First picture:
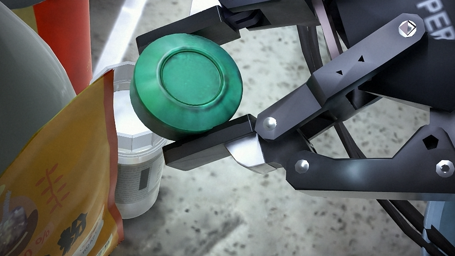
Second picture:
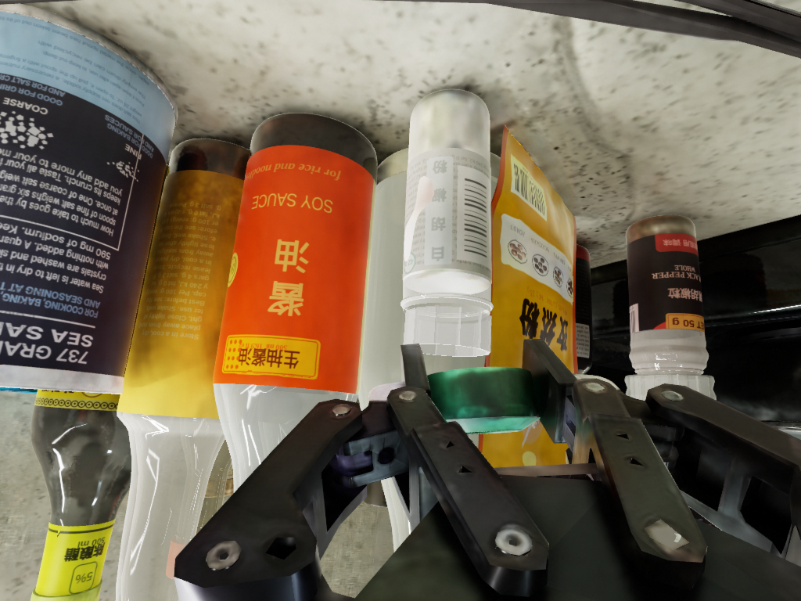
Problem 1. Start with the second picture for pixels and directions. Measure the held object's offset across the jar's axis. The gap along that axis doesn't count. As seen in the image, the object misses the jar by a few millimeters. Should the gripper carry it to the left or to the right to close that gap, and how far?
To the left, 11.2 mm

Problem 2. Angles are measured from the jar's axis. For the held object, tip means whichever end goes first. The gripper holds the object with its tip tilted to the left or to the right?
The tip is tilted to the left.

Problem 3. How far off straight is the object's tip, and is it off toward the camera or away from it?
4°, away from the camera

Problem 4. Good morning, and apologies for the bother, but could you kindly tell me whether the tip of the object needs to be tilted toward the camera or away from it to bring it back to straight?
Toward

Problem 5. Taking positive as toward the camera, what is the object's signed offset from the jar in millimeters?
+16.9 mm

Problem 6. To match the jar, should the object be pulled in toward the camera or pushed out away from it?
Pushed out
